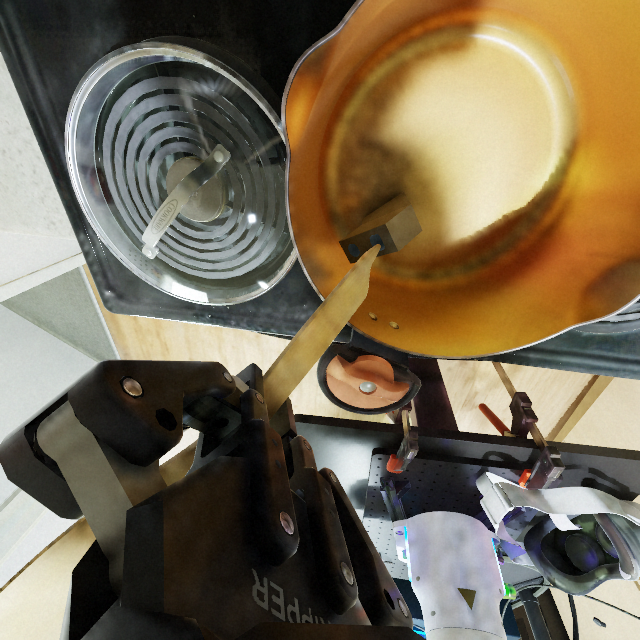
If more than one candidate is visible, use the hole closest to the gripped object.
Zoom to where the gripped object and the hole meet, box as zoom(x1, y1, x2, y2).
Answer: zoom(320, 200, 420, 300)
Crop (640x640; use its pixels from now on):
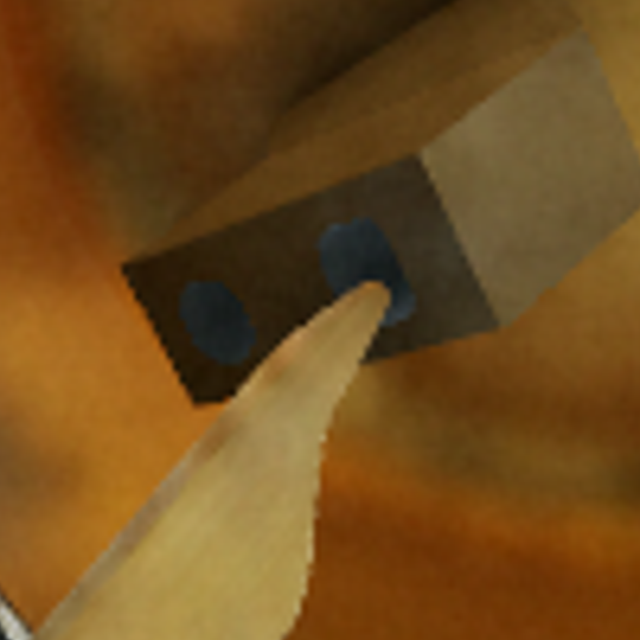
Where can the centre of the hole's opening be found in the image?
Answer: (365, 274)
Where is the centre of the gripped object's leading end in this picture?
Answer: (373, 294)
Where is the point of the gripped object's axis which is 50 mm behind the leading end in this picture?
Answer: (165, 543)
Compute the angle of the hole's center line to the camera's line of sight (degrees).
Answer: 46.1 deg
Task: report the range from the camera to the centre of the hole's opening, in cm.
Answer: 24.6 cm
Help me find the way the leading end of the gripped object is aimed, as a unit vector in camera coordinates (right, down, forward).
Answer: [0.55, -0.67, 0.50]
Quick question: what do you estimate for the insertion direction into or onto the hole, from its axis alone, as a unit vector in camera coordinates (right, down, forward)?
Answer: [0.67, -0.59, 0.44]
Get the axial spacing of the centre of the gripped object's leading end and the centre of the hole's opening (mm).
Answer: 5.1 mm
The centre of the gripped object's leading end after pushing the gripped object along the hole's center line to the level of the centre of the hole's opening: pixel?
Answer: (397, 274)
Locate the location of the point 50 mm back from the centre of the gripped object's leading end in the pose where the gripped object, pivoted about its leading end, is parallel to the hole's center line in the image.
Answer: (106, 511)
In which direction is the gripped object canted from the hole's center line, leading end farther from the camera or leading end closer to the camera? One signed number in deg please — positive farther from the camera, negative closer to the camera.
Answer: 4.9
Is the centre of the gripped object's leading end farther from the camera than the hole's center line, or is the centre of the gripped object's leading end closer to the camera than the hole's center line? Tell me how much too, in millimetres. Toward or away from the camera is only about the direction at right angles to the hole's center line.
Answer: Closer, 4.3 mm
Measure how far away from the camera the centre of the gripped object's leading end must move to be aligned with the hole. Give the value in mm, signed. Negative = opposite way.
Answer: 4.3
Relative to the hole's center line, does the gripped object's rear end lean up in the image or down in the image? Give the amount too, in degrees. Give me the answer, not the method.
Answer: Down, 7.6 deg
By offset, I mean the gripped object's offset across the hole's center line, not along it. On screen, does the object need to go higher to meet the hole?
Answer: Yes
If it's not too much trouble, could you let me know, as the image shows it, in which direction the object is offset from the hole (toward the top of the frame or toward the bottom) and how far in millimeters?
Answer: Toward the bottom of the frame, 2.5 mm
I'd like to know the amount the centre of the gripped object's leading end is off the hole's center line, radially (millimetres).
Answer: 5.0 mm
